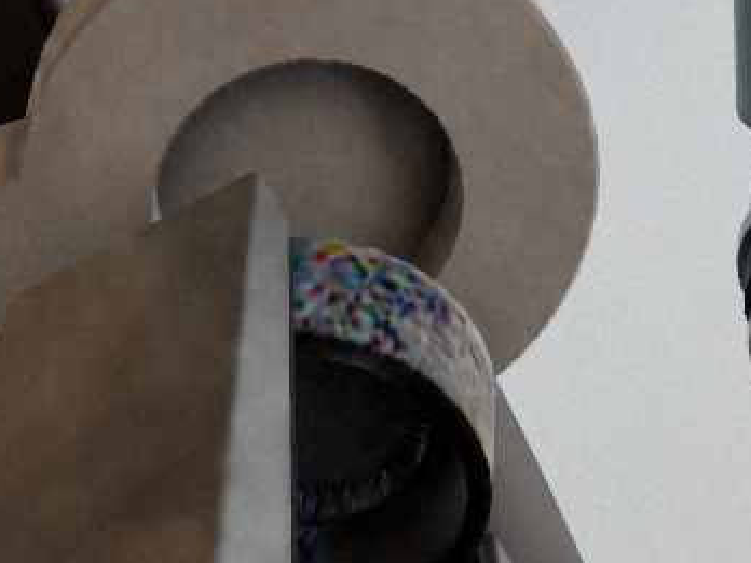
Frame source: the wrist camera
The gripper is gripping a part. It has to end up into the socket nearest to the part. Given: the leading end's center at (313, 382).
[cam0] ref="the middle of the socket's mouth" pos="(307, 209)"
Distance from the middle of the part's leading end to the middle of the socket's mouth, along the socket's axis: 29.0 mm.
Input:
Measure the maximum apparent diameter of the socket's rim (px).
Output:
313 px
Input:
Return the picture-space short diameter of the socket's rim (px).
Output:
283 px
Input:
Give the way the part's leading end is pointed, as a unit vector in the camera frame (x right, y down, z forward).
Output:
[0.15, -0.58, 0.80]
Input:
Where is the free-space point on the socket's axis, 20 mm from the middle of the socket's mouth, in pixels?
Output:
(324, 309)
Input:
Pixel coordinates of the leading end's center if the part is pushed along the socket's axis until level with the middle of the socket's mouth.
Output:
(291, 225)
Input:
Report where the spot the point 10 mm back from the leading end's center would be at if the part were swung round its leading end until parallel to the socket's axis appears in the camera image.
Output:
(323, 451)
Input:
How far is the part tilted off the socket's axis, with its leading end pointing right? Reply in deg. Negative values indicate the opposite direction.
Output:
11
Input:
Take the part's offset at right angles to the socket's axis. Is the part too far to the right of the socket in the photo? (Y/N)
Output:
N
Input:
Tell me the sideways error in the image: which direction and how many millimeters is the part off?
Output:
Left, 1.8 mm
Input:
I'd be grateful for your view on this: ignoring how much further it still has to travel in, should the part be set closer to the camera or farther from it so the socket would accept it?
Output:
closer
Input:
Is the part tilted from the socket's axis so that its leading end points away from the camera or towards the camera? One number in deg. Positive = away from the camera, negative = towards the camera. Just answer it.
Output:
-5
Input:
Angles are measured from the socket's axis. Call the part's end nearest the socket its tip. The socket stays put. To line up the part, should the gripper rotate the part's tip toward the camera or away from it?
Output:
Rotate the tip 5° away from the camera.
